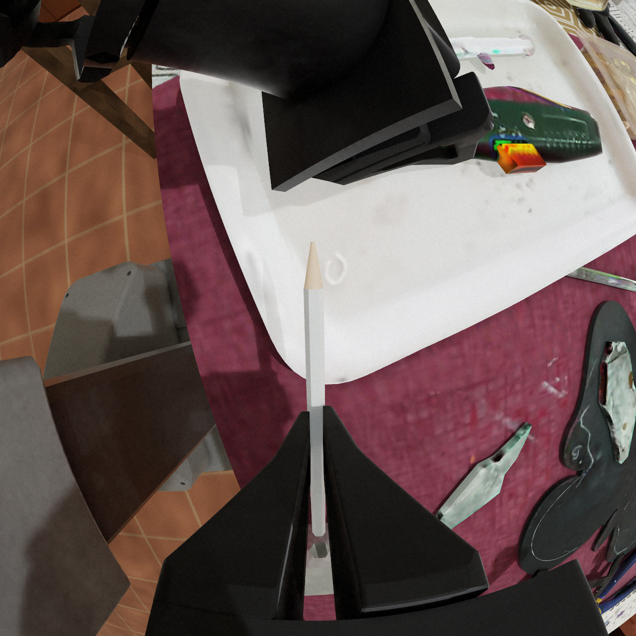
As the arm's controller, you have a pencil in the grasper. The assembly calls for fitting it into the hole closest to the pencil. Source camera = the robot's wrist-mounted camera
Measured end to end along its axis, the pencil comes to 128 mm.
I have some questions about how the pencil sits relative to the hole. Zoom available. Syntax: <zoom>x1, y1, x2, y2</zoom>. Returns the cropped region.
<zoom>260, 510, 360, 610</zoom>
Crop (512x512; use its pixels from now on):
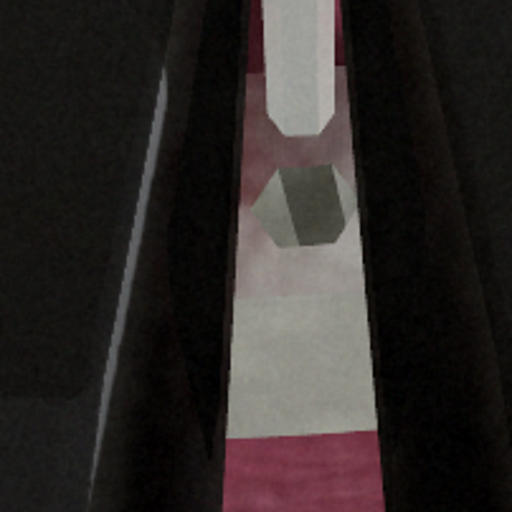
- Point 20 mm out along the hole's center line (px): (275, 89)
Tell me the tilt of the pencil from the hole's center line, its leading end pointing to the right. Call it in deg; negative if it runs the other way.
-7
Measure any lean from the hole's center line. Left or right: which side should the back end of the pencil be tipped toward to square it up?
Left
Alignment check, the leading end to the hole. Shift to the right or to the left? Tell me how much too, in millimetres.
Left, 1.7 mm
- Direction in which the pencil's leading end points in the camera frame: [0.02, 0.97, 0.26]
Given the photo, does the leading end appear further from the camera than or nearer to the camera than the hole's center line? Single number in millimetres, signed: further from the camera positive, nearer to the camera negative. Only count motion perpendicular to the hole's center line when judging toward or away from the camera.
6.7
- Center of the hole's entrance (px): (305, 205)
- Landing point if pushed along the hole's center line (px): (309, 148)
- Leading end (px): (301, 113)
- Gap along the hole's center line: 6.4 mm
